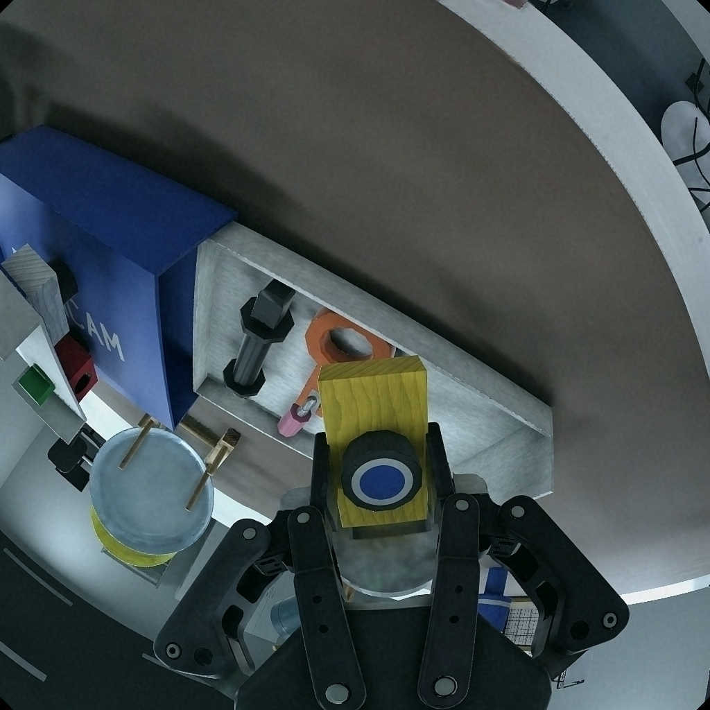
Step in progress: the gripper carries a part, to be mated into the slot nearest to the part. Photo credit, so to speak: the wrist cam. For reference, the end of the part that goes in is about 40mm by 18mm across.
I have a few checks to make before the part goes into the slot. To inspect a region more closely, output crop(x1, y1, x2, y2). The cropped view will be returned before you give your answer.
crop(210, 280, 520, 590)
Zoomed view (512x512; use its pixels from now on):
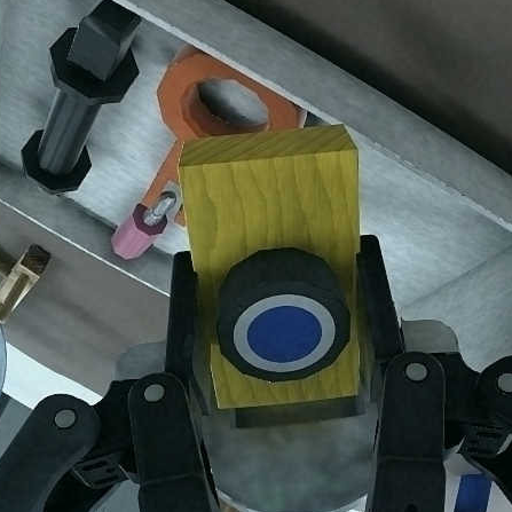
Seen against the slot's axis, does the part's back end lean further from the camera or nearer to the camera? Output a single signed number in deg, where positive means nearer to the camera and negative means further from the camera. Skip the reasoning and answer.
-25.1
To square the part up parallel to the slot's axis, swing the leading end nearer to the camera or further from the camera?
Further
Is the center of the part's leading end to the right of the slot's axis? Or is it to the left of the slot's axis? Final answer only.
Left
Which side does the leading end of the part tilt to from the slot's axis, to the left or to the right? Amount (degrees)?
0.3 deg right
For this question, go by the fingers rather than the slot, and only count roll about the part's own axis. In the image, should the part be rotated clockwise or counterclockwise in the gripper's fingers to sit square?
clockwise
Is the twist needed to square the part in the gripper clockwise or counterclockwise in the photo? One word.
clockwise
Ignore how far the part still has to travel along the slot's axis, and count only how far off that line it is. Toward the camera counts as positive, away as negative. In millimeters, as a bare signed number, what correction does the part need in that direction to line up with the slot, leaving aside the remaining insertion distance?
1.9
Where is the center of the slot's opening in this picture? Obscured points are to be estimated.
(295, 394)
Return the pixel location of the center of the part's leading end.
(286, 382)
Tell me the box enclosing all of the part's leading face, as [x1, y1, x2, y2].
[218, 355, 358, 409]
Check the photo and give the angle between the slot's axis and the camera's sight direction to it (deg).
19.0
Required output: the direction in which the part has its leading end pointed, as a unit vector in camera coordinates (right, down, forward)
[0.10, 0.95, 0.31]
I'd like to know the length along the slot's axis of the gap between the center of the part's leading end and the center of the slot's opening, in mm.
6.6
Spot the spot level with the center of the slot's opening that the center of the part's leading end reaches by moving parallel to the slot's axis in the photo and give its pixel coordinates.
(287, 390)
